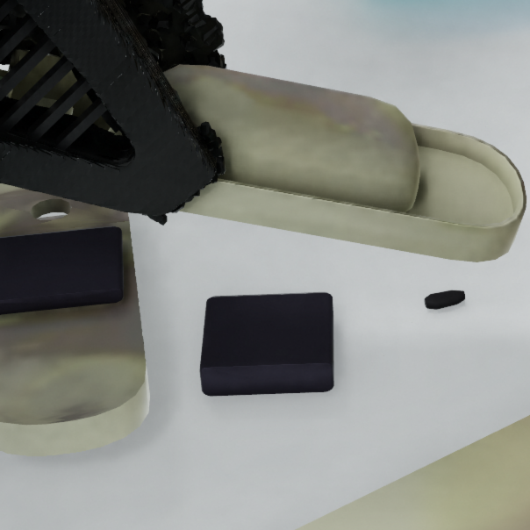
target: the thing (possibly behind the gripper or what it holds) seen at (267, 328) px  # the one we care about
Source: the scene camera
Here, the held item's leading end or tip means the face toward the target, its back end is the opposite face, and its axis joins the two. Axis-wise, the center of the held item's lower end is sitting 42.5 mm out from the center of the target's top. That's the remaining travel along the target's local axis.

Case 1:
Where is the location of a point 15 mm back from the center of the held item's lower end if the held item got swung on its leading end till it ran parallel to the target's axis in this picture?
(233, 100)
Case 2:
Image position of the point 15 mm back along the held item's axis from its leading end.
(255, 104)
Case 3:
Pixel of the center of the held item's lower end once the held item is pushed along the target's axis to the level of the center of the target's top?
(254, 352)
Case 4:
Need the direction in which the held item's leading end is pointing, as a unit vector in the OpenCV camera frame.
[-0.23, 0.80, 0.56]
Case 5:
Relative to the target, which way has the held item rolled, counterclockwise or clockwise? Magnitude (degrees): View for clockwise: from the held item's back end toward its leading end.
counterclockwise, 1°
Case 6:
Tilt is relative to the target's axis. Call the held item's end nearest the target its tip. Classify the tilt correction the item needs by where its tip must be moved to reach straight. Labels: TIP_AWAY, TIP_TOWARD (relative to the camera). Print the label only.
TIP_TOWARD
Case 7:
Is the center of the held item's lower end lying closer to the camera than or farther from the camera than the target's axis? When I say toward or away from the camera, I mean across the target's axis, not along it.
closer
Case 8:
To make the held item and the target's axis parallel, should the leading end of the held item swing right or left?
right
